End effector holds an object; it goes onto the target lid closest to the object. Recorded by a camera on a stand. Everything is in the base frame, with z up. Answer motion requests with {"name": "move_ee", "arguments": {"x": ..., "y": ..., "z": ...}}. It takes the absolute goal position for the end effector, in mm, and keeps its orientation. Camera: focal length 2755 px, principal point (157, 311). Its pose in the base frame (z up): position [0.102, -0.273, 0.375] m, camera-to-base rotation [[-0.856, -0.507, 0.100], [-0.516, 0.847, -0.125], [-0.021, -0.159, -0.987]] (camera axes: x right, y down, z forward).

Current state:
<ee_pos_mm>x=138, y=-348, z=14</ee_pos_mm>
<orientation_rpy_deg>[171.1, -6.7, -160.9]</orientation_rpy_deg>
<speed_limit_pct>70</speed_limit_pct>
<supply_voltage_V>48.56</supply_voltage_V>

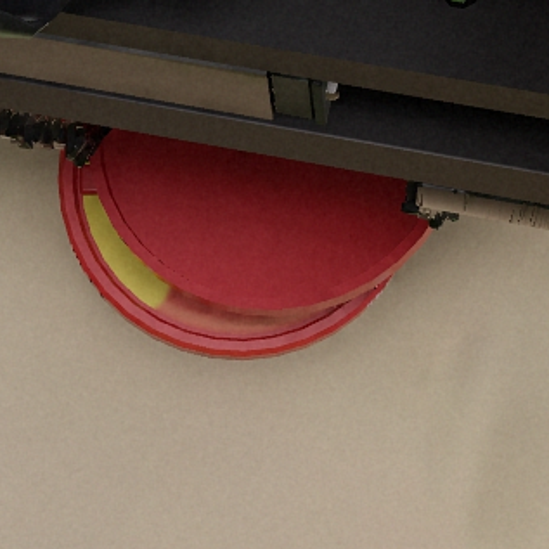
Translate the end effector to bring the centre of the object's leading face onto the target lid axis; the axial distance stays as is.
{"name": "move_ee", "arguments": {"x": 140, "y": -342, "z": 14}}
